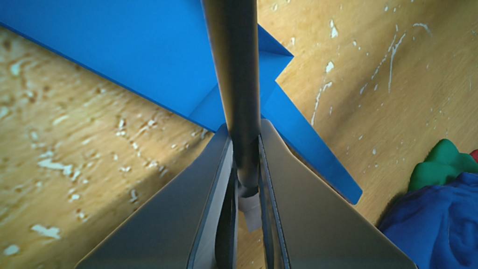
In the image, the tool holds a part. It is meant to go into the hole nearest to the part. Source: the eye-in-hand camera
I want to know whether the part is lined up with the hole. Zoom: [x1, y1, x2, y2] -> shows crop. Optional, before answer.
[190, 90, 330, 230]
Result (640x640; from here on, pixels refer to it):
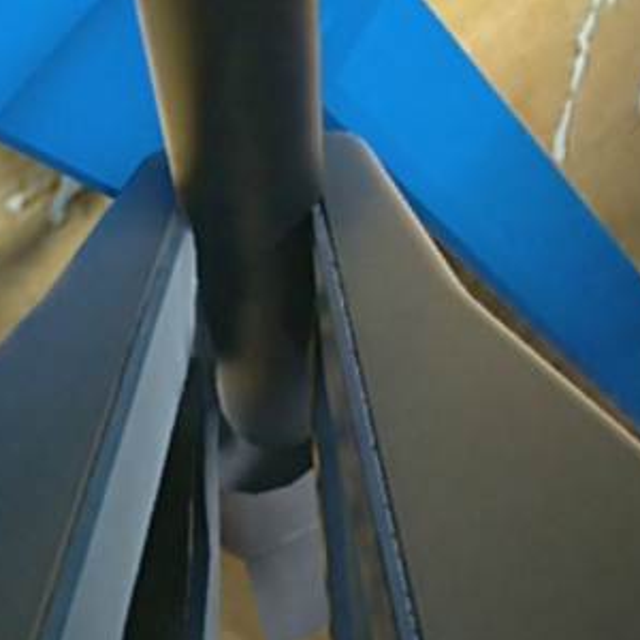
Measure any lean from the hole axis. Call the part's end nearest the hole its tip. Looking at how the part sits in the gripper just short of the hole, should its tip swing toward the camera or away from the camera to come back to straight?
Its tip should swing 17° toward the camera.
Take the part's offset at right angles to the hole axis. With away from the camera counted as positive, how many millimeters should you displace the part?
-1.7 mm
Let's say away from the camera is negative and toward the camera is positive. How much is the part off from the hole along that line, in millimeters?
-1.7 mm
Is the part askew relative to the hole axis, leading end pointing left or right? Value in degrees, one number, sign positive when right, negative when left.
-1
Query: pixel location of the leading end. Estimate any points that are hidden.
(276, 400)
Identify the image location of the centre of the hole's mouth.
(257, 431)
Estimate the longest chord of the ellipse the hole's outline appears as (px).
148
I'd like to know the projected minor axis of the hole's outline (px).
117
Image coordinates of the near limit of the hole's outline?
(269, 492)
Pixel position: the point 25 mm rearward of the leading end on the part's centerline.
(263, 290)
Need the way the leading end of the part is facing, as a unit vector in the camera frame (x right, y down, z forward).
[0.08, 0.50, 0.86]
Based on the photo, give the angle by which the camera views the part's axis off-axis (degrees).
22
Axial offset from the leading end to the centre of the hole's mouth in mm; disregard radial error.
2.0 mm
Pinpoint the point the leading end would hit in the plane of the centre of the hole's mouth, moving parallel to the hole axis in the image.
(278, 412)
